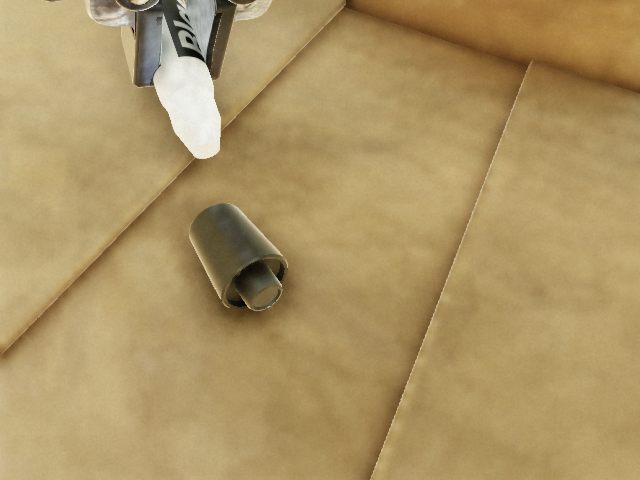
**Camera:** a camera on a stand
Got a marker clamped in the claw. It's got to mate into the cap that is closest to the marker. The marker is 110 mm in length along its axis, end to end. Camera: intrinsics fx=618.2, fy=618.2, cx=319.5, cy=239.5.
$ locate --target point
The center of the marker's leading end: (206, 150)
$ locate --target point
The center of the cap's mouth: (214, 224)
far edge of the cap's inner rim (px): (225, 237)
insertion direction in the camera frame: [0.55, 0.66, -0.52]
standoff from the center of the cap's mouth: 2.61 cm
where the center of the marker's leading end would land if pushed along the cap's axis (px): (249, 206)
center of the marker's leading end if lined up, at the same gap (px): (173, 166)
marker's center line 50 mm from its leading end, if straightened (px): (139, 63)

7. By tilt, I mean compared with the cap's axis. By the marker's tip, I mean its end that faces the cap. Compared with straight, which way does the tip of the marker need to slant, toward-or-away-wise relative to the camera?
Toward the camera

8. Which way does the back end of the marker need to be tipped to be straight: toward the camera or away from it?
The back end needs to be tipped away from the camera.

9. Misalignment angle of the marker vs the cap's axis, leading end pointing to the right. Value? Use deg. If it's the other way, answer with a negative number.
-16
